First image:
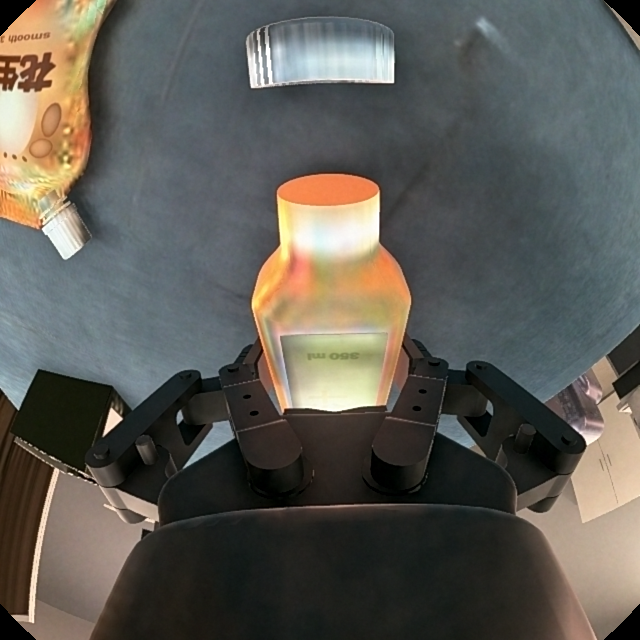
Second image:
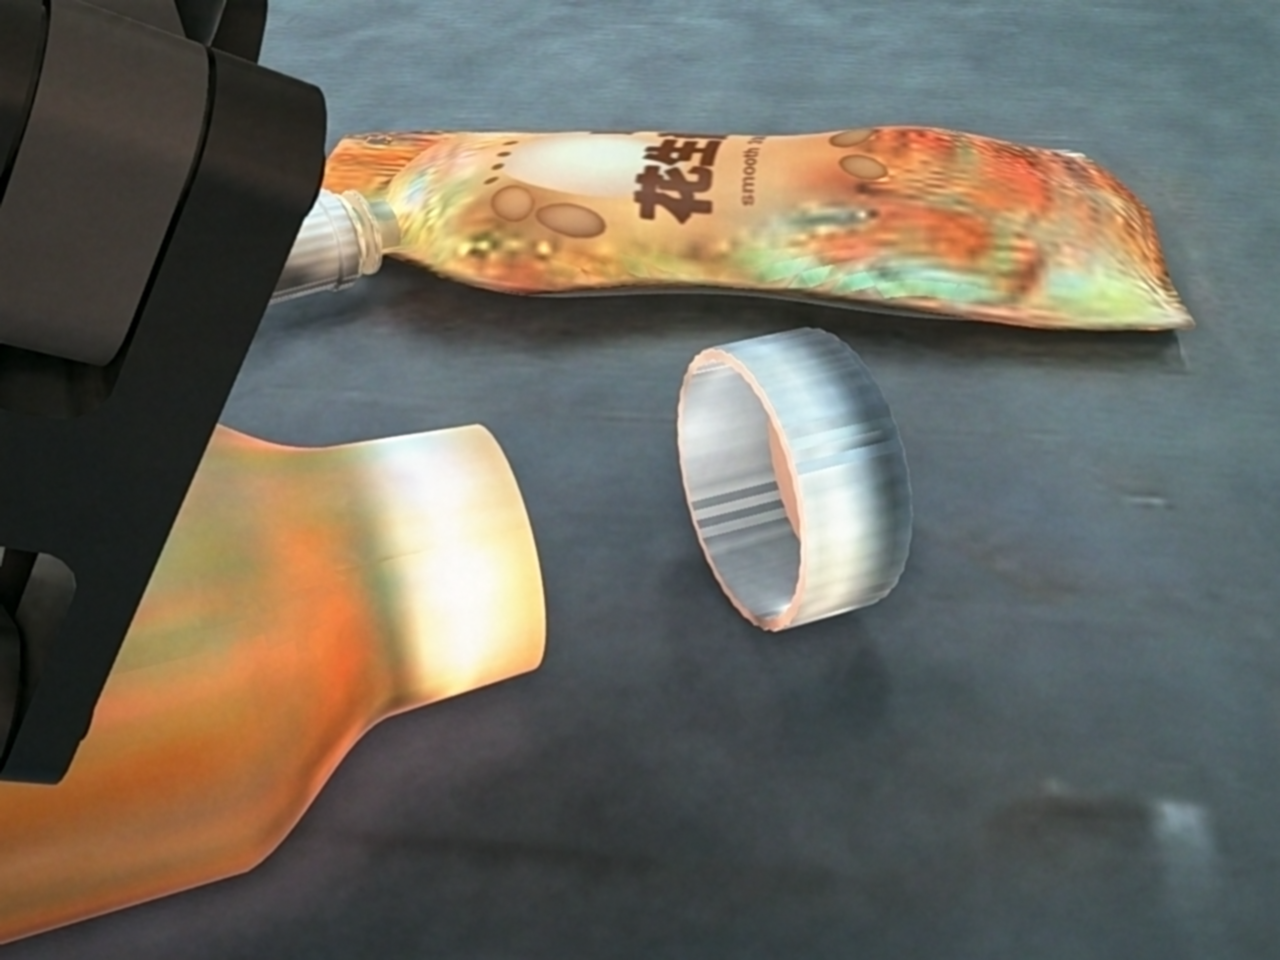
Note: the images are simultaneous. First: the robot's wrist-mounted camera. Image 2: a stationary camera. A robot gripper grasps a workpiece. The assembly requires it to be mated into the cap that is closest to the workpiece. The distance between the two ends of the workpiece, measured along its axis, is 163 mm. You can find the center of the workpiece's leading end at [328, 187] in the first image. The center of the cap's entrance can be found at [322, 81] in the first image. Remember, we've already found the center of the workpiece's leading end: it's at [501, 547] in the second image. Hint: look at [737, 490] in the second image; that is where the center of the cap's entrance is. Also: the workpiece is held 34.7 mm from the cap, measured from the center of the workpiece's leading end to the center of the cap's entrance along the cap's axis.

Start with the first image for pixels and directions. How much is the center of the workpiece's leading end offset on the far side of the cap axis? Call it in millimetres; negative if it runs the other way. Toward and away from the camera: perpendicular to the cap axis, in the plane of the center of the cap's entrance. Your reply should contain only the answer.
-0.6
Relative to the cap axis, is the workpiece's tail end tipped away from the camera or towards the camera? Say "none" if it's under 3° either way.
none
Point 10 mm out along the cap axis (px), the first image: [323, 113]
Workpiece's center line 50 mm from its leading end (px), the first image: [331, 303]
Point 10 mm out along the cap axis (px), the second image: [671, 506]
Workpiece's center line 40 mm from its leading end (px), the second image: [191, 620]
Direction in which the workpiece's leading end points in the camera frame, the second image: [0.92, -0.21, 0.34]
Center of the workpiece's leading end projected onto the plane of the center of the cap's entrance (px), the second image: [738, 488]
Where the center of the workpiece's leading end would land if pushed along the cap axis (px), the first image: [323, 81]
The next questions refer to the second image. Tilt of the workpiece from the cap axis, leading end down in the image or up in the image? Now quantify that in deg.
Down, 1°
